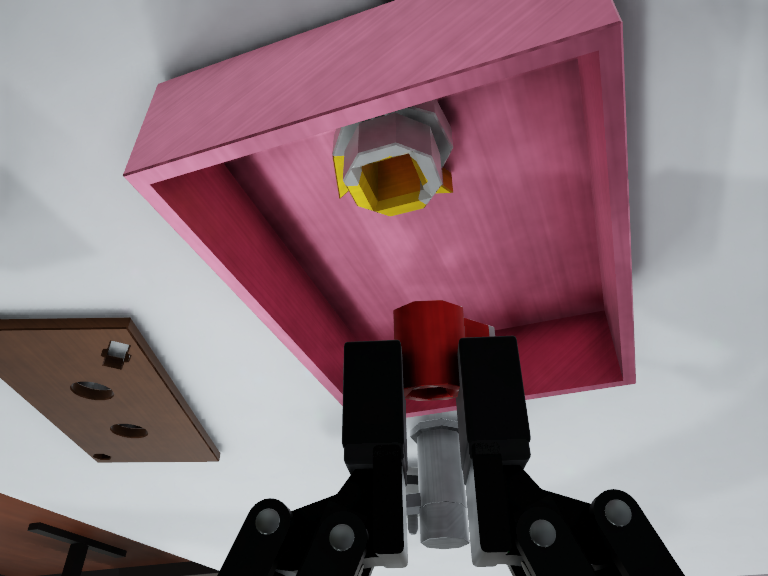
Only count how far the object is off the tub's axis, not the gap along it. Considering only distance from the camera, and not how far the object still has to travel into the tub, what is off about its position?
It is too close to the camera
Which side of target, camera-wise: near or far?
Near.
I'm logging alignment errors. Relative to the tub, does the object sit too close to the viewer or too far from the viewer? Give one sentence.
It sits too close to the viewer.
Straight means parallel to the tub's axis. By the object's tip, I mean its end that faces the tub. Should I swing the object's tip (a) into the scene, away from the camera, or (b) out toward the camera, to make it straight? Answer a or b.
a
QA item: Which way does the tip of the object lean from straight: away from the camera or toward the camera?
The tip leans 14° toward the camera.
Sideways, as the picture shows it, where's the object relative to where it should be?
Too far right
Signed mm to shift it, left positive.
1.3 mm
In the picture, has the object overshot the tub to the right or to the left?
It has overshot to the right.
